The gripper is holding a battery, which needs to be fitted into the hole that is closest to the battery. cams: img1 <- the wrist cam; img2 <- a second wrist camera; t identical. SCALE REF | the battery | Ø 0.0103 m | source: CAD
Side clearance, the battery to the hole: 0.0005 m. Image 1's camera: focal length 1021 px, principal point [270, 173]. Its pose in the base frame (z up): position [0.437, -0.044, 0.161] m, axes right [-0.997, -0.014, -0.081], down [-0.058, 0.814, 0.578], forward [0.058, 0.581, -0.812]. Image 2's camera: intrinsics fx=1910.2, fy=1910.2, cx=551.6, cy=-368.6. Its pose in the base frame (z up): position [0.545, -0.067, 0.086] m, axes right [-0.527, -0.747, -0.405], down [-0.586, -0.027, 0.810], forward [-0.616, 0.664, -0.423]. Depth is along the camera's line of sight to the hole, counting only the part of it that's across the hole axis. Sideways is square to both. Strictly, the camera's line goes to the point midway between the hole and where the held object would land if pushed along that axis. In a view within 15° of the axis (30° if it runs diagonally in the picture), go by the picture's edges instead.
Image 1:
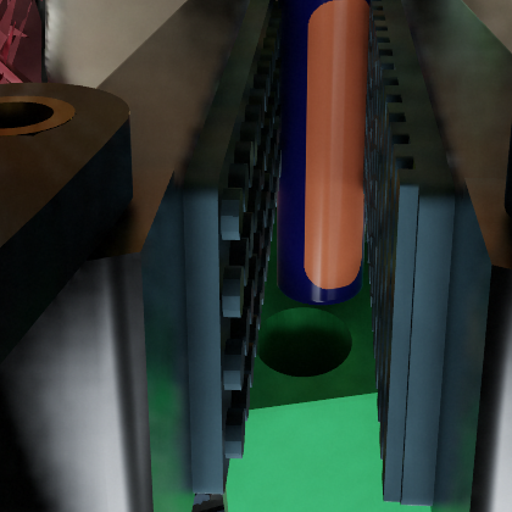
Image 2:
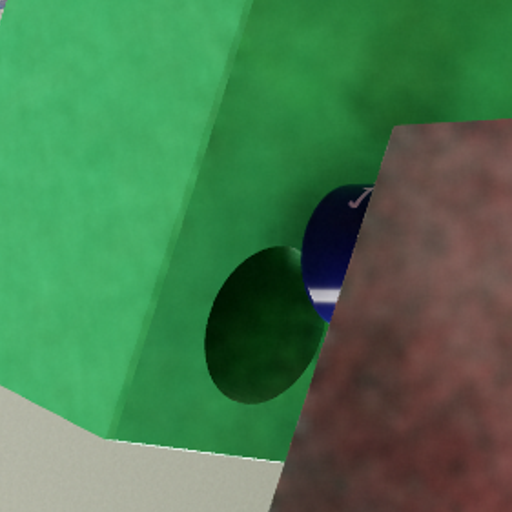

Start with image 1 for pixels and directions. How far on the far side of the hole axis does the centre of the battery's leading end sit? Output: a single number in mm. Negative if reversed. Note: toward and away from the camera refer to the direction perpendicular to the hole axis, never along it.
+7

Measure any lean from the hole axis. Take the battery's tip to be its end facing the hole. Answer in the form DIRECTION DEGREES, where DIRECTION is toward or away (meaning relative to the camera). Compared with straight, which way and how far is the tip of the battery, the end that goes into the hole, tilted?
toward 13.6

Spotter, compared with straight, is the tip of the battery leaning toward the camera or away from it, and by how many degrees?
Toward the camera, 13.6°

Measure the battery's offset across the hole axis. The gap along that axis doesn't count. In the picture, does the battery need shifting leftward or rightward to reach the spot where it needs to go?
It needs shifting leftward.

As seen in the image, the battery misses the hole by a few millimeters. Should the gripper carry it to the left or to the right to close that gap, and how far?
To the left, 2 mm

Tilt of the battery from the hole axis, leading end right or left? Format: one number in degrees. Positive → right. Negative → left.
-1.4

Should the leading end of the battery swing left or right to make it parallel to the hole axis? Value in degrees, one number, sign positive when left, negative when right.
-1.4
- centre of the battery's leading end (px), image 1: [319, 286]
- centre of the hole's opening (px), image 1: [303, 340]
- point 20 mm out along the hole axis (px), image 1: [301, 203]
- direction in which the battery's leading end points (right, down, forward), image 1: [0.00, 0.93, 0.37]
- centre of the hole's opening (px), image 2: [267, 324]
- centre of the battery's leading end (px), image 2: [343, 255]
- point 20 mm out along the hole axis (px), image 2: [453, 400]
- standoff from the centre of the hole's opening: 3 mm
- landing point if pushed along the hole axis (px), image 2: [322, 248]
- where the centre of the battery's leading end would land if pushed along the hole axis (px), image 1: [319, 302]
